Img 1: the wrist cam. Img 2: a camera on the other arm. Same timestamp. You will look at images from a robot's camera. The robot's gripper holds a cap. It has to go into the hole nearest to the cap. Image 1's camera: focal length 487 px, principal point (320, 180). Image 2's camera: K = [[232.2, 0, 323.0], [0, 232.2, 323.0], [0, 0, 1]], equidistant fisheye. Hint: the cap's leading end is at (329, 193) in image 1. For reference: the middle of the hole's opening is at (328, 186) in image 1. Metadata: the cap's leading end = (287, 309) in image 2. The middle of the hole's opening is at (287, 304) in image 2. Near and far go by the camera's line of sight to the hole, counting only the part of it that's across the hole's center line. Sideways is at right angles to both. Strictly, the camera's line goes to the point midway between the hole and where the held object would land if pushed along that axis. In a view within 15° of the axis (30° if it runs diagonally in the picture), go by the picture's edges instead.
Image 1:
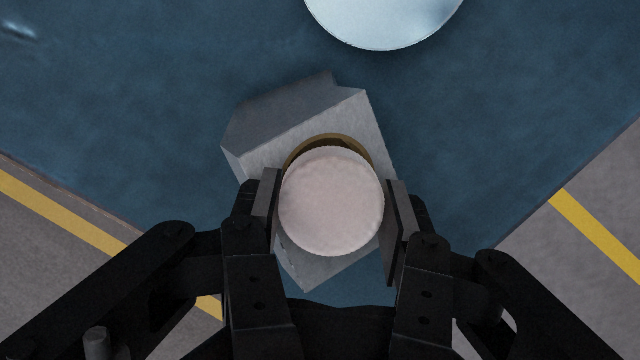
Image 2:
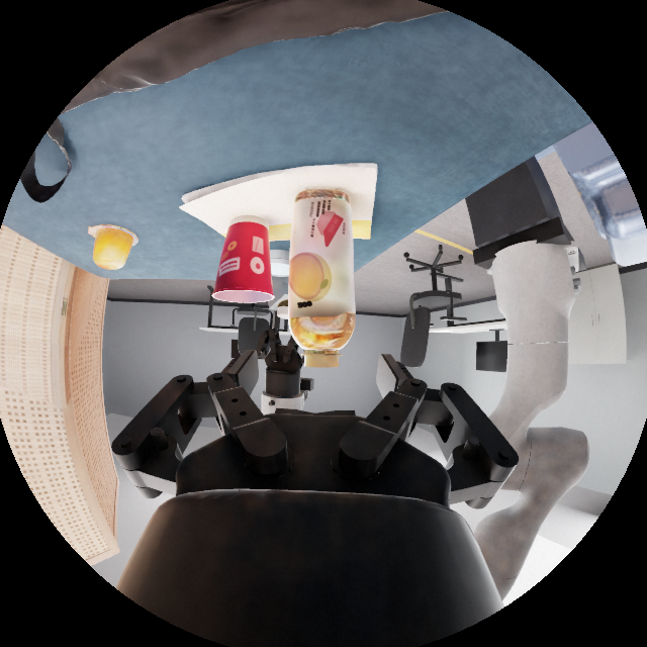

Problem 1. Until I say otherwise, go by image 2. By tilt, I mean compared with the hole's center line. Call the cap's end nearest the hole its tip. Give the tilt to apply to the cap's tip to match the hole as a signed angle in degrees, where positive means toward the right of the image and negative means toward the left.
-20°
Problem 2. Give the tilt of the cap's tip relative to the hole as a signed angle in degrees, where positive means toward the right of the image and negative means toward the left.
+20°
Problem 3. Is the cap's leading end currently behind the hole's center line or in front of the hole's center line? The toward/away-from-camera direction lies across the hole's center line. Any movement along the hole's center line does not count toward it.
behind
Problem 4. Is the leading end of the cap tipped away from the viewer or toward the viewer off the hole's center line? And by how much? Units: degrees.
11 deg toward
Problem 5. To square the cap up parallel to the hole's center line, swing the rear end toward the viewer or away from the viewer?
toward
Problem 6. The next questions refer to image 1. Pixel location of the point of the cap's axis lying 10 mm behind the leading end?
(330, 202)
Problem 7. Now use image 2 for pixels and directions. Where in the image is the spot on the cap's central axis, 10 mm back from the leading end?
(286, 313)
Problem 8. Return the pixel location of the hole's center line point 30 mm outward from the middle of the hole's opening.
(290, 316)
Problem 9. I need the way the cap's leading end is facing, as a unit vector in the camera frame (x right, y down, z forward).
[0.10, -0.96, 0.26]
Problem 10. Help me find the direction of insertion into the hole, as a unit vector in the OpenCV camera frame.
[-0.25, -0.87, 0.41]
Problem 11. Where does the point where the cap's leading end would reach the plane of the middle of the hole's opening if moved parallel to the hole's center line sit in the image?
(286, 305)
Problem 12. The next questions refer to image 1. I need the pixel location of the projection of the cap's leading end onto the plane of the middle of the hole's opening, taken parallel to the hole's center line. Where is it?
(320, 188)
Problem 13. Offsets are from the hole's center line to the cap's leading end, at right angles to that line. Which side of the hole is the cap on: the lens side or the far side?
the lens side
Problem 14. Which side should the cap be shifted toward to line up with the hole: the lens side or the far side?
the far side
